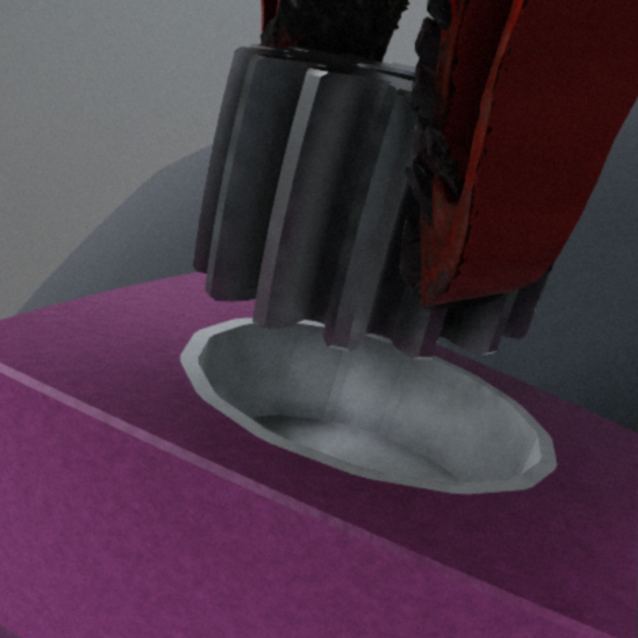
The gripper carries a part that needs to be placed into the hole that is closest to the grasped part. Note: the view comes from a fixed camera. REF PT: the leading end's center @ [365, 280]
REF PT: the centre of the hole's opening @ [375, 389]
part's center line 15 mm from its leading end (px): [397, 163]
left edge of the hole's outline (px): [206, 340]
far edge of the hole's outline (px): [386, 341]
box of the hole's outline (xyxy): [200, 323, 539, 482]
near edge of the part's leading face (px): [336, 351]
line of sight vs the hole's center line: 71°
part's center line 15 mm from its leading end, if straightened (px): [410, 165]
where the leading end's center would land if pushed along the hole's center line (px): [334, 372]

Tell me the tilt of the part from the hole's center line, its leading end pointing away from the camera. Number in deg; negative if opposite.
9

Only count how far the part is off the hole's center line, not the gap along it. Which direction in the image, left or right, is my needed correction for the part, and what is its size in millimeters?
Right, 5.8 mm

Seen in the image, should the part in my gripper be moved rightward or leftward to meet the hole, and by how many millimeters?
Rightward, 5.8 mm
